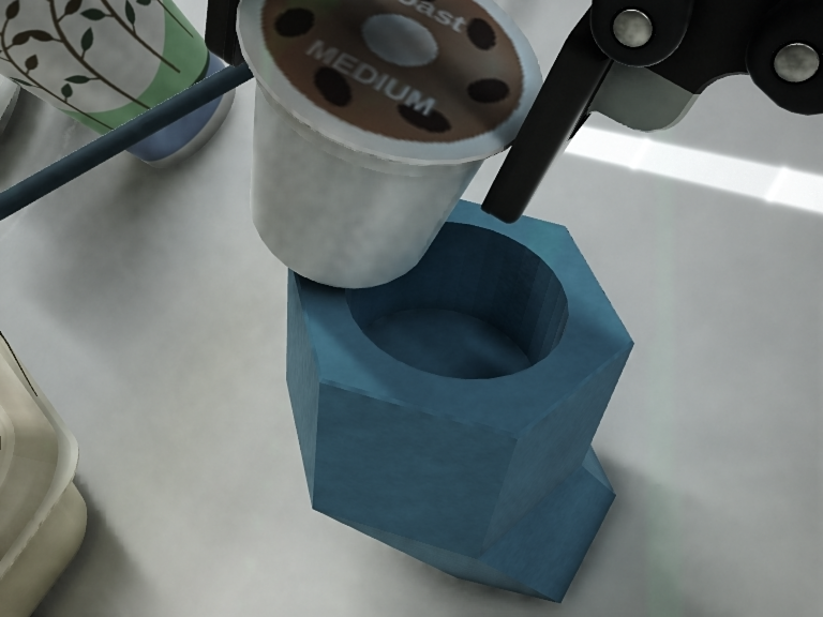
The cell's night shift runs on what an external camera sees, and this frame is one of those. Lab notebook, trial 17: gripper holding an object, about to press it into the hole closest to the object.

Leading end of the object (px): (340, 217)
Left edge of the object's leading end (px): (250, 193)
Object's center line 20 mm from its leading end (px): (363, 148)
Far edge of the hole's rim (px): (461, 222)
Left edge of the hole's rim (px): (345, 277)
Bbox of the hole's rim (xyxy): [346, 221, 568, 378]
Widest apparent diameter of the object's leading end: 182 px
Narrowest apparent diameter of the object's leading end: 135 px
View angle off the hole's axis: 47°
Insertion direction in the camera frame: [-0.11, 0.71, 0.70]
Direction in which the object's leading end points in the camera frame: [-0.27, 0.55, 0.79]
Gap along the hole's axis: 6 mm
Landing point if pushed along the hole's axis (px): (339, 239)
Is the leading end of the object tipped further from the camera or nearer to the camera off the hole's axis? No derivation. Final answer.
Further
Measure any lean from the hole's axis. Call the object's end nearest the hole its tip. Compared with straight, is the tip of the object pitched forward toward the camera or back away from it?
The tip is pitched back away from the camera.
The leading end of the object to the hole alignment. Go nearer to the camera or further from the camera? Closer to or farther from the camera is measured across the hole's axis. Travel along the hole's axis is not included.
Nearer
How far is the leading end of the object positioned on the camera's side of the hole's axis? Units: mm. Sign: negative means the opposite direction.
-12
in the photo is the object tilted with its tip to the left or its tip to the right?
left
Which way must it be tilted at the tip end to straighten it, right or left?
right
